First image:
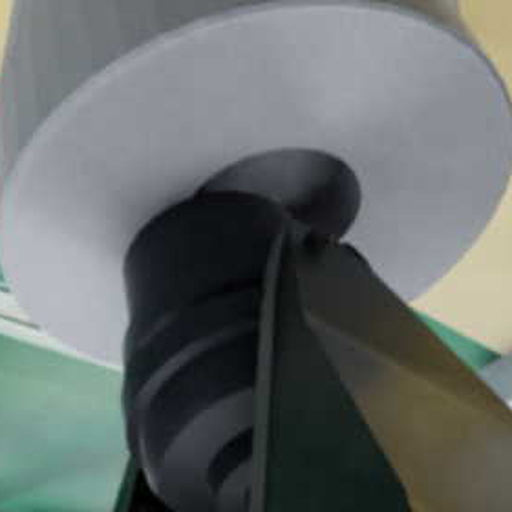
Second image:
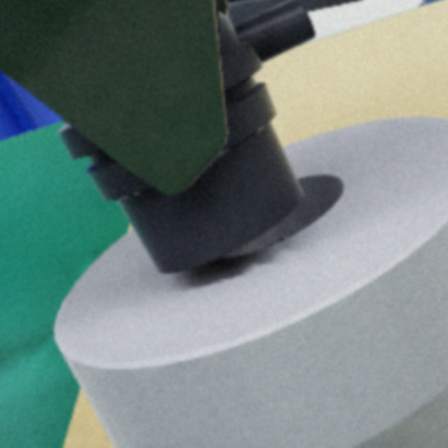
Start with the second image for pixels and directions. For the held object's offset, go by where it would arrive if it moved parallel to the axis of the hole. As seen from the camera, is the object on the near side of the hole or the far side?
near
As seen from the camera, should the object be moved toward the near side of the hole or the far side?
far
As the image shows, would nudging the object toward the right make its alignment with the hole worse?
No
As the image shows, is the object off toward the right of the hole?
No
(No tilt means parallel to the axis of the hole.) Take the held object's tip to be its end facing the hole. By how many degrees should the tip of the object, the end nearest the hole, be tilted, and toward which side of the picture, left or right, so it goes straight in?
2° to the left
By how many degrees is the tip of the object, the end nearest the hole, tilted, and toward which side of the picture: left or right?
2° to the right
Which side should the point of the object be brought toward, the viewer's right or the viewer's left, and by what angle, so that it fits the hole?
The viewer's left, 2°
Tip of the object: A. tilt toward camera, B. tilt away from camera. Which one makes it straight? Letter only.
B
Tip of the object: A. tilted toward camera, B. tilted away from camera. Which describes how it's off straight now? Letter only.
A
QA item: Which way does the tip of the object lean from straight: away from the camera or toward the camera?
The tip leans 6° toward the camera.
